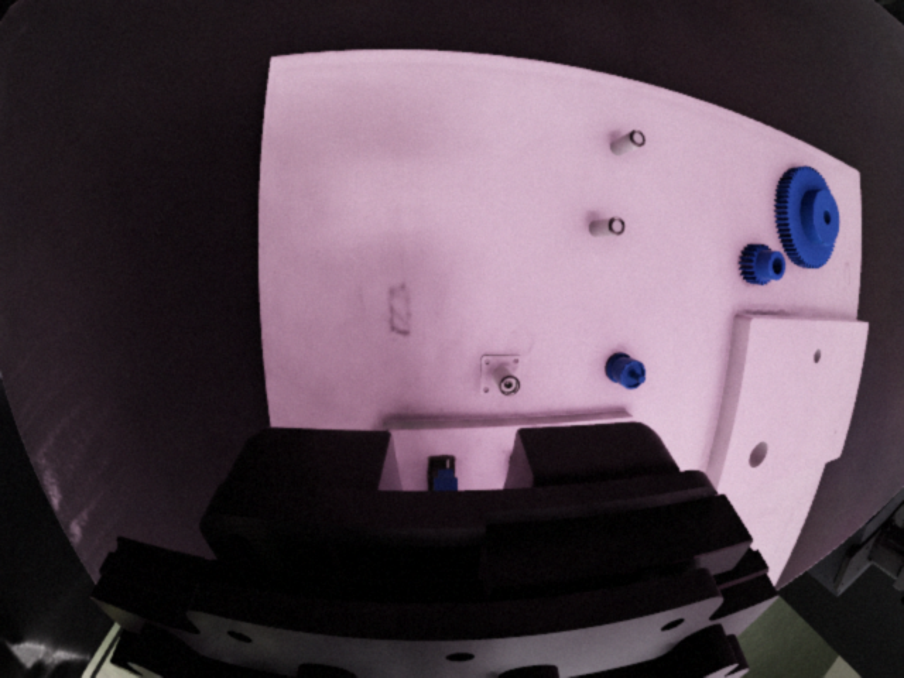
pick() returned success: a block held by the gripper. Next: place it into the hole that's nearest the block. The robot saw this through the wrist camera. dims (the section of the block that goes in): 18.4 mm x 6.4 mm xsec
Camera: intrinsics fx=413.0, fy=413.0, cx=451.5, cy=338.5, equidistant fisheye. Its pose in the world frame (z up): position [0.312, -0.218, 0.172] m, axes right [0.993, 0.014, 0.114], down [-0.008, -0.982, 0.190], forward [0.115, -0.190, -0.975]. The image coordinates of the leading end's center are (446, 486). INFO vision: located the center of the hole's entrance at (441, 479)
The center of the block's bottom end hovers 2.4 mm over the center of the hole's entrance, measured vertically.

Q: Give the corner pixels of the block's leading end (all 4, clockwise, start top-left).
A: (437, 468), (453, 467), (454, 503), (439, 503)
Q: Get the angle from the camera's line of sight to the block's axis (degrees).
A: 32
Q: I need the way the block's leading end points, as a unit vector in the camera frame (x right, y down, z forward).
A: [-0.03, -0.19, 0.98]
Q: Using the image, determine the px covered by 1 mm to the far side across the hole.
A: 1.9
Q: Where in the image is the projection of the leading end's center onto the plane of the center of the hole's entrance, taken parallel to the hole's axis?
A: (445, 483)
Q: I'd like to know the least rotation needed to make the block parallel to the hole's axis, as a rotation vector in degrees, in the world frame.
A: [0, 5, 0]
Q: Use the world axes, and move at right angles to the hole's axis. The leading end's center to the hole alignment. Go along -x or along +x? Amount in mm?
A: 2.0 mm -x
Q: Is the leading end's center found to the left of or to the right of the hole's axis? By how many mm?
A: 1.6 mm right
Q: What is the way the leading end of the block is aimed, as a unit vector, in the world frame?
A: [0.09, 0.00, -1.00]
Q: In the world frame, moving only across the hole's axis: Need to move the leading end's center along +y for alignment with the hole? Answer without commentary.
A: Yes
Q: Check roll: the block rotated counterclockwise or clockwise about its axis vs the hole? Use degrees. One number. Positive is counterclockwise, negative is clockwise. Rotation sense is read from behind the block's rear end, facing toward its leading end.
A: 3
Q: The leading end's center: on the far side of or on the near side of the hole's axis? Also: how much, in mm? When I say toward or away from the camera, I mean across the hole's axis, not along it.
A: 2.7 mm to the far side
